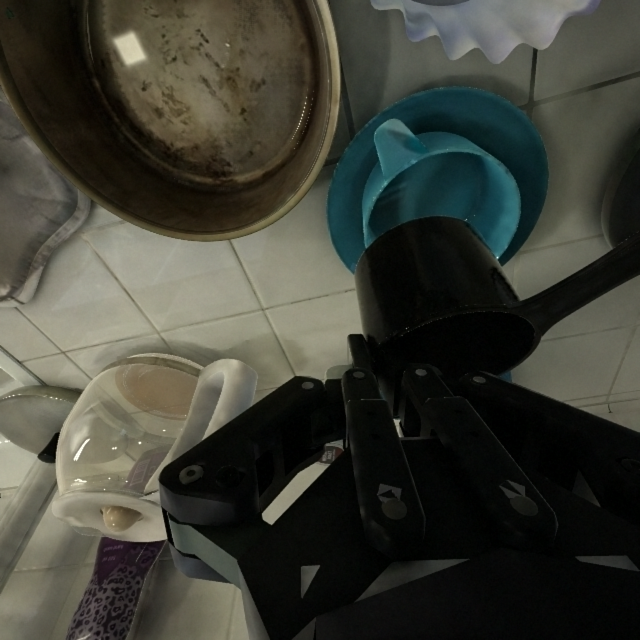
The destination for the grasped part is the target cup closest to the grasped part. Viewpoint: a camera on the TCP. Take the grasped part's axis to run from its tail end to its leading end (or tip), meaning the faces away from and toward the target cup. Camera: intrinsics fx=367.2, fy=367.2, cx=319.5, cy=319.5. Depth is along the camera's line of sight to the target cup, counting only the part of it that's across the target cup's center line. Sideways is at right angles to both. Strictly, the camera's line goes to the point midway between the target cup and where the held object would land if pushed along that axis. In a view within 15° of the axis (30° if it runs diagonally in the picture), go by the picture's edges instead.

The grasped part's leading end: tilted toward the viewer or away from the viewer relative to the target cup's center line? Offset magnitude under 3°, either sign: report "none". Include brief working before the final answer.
Leading end at (416, 265)
50 mm back along its center line: (443, 341)
If it were straight, that would be at (438, 326)
The difference has a component of 18.6 px away from the viewer
At about 1.54 px/mm, that's 18.6 / 1.54 = 12.1 mm
Its tail end leans asin(12.1 / 50) = 14° that way, so its leading end points toward the viewer
Answer: toward
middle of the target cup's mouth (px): (440, 229)
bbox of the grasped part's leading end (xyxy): [355, 213, 480, 304]
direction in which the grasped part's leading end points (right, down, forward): [-0.10, -0.80, 0.59]
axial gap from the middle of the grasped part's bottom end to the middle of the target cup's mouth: 35.7 mm
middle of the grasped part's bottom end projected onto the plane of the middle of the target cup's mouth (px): (405, 233)
